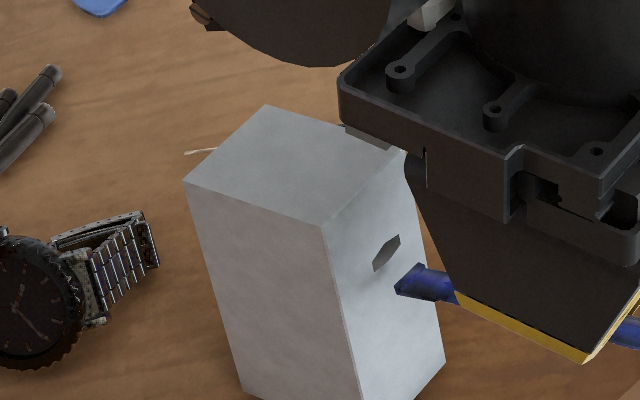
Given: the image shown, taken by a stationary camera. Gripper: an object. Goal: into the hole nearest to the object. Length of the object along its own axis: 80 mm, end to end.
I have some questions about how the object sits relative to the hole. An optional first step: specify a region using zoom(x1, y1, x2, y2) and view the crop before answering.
zoom(320, 190, 450, 320)
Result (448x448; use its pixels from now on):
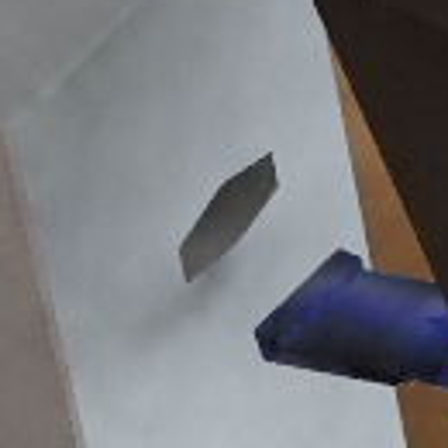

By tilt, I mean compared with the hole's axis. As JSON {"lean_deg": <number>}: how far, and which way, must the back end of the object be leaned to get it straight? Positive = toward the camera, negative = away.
{"lean_deg": -7.4}

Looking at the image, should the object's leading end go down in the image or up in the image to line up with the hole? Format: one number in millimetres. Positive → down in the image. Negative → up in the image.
-4.7

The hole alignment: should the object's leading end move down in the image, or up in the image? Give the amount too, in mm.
Up, 4.7 mm

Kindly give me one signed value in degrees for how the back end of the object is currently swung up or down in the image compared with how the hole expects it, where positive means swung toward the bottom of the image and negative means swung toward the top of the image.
-5.2°
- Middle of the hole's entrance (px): [228, 214]
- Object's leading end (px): [299, 303]
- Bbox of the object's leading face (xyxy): [250, 246, 347, 362]
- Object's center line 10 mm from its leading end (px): [401, 326]
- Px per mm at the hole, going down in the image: 13.0
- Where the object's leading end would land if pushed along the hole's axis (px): [204, 270]
